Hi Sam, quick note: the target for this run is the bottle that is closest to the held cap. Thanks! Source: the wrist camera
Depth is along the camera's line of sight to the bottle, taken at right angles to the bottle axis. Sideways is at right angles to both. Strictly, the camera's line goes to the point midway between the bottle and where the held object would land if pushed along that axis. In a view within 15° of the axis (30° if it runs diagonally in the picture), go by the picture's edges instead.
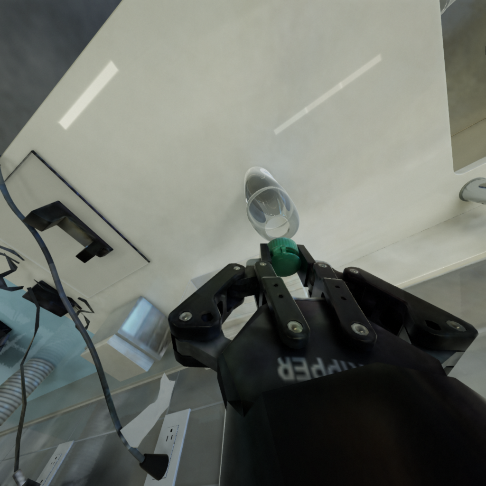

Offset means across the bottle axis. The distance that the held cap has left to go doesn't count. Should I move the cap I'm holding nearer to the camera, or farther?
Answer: I should move it nearer.

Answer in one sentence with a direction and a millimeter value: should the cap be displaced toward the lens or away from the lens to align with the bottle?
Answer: It should be displaced 15.1 mm toward the lens.

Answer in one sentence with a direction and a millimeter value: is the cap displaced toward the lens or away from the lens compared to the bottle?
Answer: It is displaced 15.1 mm away from the lens.

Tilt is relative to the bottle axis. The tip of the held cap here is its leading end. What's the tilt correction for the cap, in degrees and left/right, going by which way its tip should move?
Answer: 5° left

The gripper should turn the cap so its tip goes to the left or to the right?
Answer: So the tip goes to the left.

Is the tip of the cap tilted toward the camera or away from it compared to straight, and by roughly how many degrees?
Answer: Toward the camera, 10°
